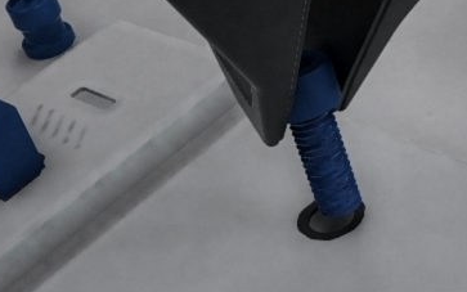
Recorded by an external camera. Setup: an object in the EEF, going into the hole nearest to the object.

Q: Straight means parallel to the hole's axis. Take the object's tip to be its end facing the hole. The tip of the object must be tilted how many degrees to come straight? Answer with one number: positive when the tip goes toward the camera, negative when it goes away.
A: -12°
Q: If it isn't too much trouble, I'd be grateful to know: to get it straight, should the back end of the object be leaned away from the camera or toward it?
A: Toward
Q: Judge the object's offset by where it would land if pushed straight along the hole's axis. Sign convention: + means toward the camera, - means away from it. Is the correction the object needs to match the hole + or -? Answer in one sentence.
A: The correction is -.
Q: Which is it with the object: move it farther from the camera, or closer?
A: Move it farther from the camera, 2.2 mm.
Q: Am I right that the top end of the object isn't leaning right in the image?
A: Yes
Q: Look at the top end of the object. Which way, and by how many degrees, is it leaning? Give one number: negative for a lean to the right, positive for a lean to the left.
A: +2°
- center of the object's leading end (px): [340, 205]
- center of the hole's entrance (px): [331, 216]
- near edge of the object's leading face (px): [343, 215]
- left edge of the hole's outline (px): [308, 223]
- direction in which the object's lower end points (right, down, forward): [0.31, 0.83, 0.46]
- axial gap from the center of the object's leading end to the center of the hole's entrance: 3.5 mm
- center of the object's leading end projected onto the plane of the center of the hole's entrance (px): [344, 220]
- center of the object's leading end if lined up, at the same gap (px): [326, 202]
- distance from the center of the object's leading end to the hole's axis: 3.1 mm
